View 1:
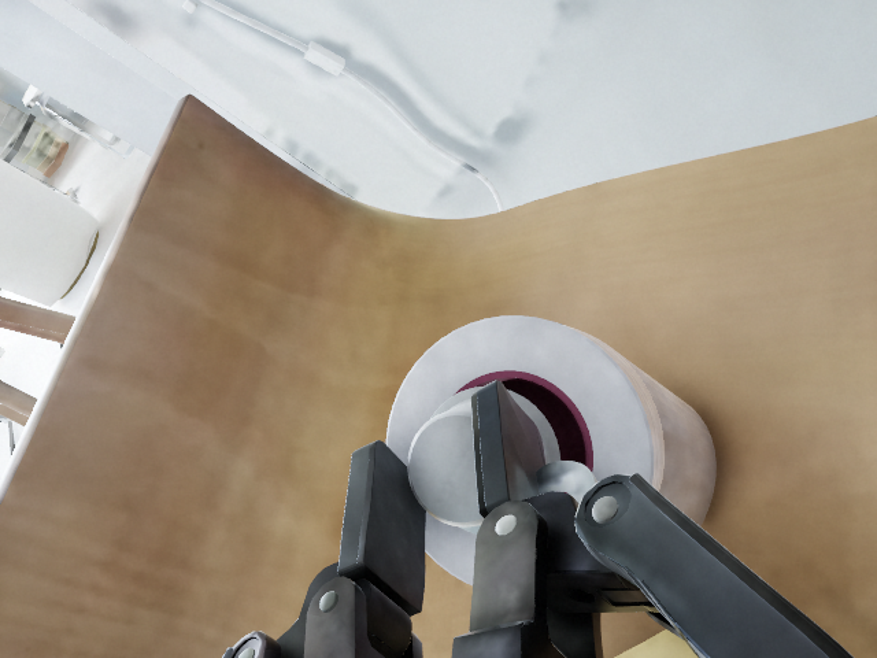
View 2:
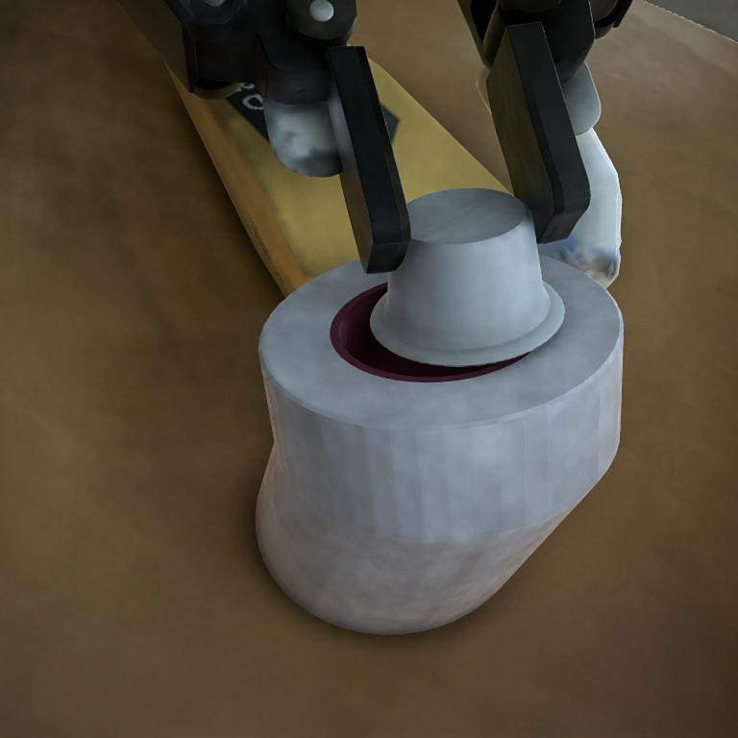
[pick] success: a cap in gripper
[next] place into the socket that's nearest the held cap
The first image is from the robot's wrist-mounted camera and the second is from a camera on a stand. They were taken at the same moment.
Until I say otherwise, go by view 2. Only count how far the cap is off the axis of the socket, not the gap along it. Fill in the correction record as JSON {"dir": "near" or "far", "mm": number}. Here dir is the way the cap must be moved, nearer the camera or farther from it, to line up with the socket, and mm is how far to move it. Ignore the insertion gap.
{"dir": "near", "mm": 0.7}
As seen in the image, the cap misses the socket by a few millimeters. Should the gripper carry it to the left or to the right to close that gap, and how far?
To the left, 5.8 mm
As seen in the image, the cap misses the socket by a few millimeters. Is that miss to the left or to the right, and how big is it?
To the right, 5.8 mm
